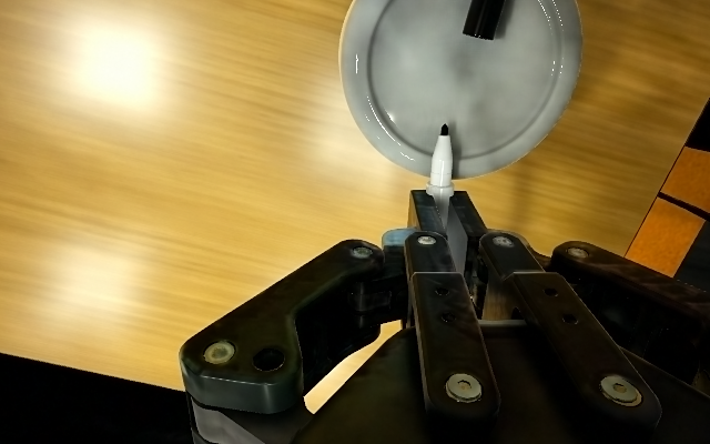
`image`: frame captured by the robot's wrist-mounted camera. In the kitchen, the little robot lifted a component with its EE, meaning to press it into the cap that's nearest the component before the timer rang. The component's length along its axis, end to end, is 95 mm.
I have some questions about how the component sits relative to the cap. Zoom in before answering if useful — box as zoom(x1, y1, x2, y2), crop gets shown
zoom(360, 20, 580, 240)
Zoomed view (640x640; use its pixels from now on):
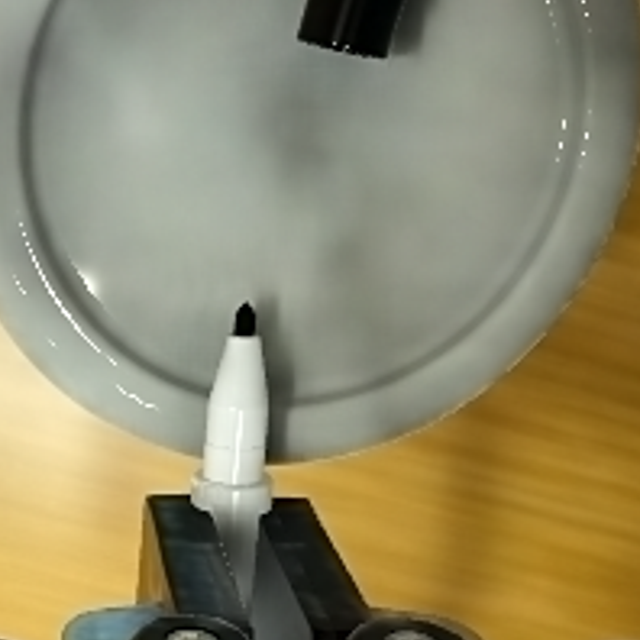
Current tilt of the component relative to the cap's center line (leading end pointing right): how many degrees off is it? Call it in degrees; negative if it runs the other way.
-11.4
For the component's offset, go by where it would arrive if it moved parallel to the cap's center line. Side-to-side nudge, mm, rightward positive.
2 mm
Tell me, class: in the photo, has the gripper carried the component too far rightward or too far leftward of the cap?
It has carried it too far leftward.
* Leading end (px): [246, 300]
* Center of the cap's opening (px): [340, 50]
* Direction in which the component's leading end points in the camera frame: [0.01, -0.93, -0.37]
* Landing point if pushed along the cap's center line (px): [319, 45]
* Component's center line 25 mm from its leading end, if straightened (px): [189, 501]
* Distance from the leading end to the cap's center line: 2 mm
